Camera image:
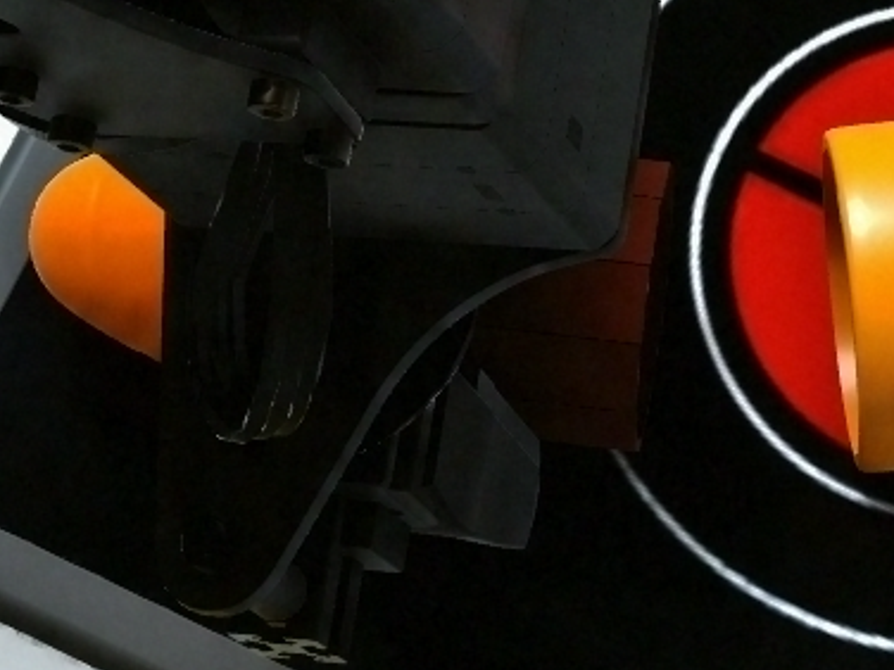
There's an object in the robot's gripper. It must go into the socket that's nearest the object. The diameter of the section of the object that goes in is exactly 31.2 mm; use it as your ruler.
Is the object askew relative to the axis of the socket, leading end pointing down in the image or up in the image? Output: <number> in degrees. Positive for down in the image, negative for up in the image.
+13
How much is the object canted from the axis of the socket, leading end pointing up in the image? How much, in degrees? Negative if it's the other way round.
-13
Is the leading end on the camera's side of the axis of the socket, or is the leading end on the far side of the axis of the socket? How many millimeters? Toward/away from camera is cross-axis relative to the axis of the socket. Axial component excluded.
Hard to tell from this view: somewhere between 9 mm to the camera's side and 11 mm to the far side. I'd look again from closer, or from another side.
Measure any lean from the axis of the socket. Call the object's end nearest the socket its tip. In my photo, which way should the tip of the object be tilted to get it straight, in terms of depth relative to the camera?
Away from the camera
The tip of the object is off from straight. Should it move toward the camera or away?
away
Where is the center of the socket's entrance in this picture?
(841, 301)
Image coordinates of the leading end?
(656, 307)
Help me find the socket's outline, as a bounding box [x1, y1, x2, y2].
[823, 147, 859, 455]
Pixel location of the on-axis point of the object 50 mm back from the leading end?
(197, 247)
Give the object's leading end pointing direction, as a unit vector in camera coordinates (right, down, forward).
[0.99, 0.13, -0.07]
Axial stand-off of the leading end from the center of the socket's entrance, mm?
20 mm
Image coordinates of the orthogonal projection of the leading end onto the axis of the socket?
(657, 320)
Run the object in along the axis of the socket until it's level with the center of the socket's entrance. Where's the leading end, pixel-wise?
(842, 289)
